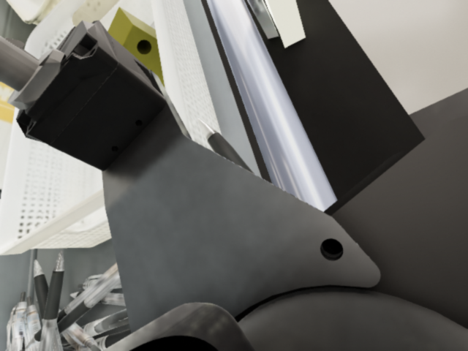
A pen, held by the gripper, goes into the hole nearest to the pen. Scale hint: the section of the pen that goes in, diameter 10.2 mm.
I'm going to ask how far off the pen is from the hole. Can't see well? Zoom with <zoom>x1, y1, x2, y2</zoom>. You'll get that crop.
<zoom>70, 0, 260, 190</zoom>
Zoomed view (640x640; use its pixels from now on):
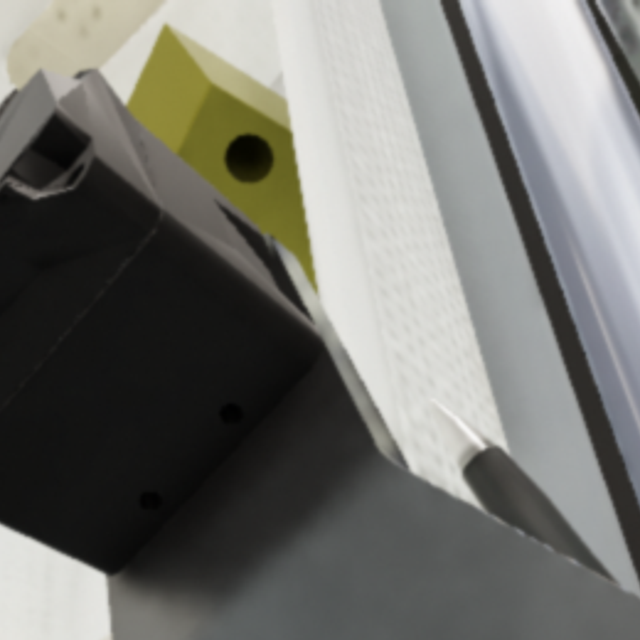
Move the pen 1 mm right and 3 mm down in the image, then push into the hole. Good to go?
Not yet. Swing the pen's back end 7.0° left and 11.7° up in the image, pivoting on its leading end. Then make that move, and slide it straight in.
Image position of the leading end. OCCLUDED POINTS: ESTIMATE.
(431, 401)
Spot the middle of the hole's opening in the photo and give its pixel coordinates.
(249, 159)
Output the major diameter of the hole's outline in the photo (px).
50 px
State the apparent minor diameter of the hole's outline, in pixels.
48 px
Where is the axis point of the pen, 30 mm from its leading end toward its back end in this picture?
(530, 523)
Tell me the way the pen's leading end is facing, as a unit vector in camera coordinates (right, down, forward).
[-0.59, -0.74, 0.32]
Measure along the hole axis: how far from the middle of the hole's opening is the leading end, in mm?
105 mm
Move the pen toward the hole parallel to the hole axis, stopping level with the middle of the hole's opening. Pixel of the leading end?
(242, 149)
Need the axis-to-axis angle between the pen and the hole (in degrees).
13.7°
